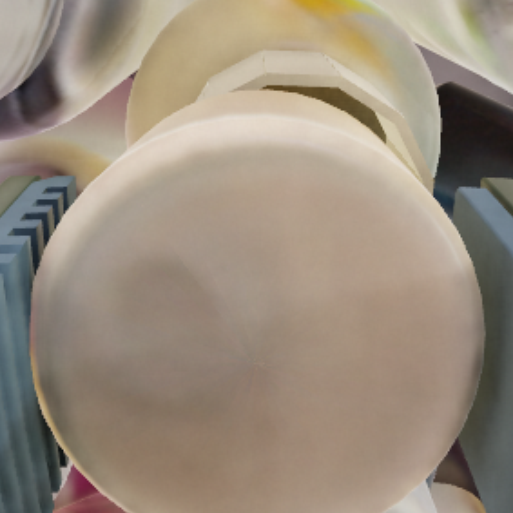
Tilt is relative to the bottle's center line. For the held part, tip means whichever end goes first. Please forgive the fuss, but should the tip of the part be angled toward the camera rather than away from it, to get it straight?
Yes
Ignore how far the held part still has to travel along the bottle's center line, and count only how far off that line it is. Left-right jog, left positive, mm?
-4.9 mm
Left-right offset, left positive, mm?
4.9 mm
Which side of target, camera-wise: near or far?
Far.
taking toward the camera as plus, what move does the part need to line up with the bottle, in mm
+4.1 mm
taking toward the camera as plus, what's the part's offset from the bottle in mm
-4.1 mm
